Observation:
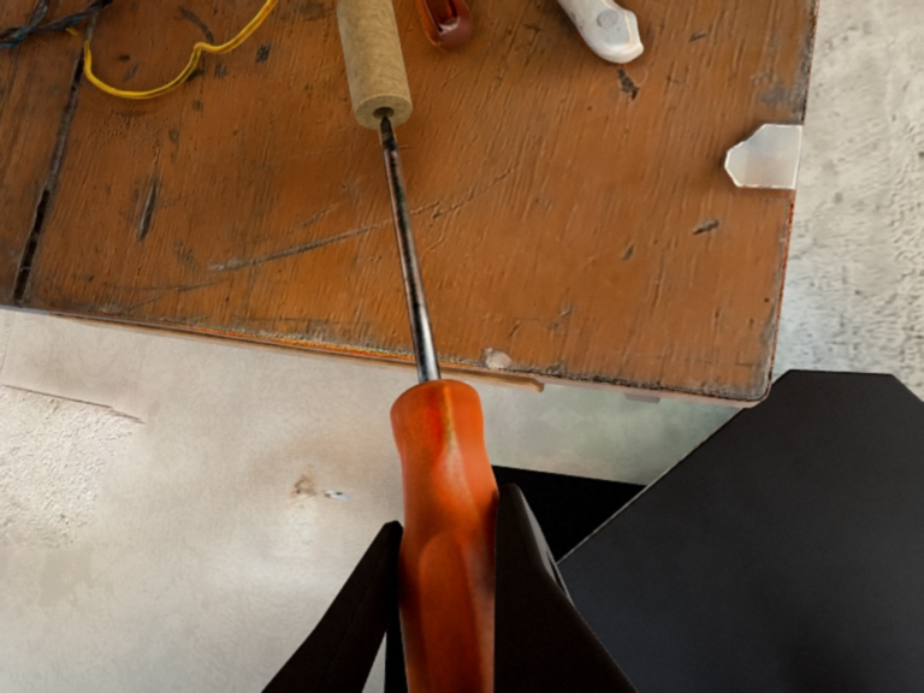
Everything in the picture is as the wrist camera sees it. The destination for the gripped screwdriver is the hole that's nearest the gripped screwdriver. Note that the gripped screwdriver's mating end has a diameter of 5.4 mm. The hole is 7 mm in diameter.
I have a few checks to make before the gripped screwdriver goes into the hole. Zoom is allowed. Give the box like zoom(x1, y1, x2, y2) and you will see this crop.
zoom(340, 70, 470, 200)
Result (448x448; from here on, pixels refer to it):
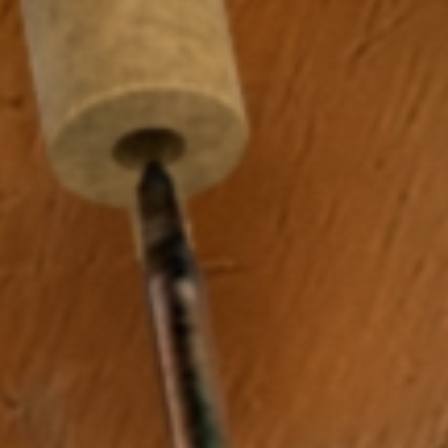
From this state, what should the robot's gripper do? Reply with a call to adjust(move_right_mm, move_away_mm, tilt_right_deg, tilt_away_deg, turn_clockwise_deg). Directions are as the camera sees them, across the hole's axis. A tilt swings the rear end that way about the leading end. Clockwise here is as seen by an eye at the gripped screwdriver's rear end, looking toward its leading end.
adjust(-0.1, -0.2, 0, 21, 0)
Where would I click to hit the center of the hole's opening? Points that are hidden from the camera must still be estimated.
(149, 149)
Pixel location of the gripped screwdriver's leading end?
(153, 164)
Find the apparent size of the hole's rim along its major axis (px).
75 px
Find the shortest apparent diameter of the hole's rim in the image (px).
44 px
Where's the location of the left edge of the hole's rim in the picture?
(112, 155)
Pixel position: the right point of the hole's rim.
(186, 143)
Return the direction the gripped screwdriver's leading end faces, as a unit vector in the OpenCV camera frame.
[-0.17, -0.81, 0.56]
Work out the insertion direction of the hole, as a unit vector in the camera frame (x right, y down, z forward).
[-0.19, -0.96, 0.23]
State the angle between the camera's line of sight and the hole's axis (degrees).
57 degrees
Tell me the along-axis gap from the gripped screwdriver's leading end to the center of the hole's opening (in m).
0.0014 m
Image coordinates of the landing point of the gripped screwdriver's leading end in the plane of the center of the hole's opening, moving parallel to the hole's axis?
(150, 150)
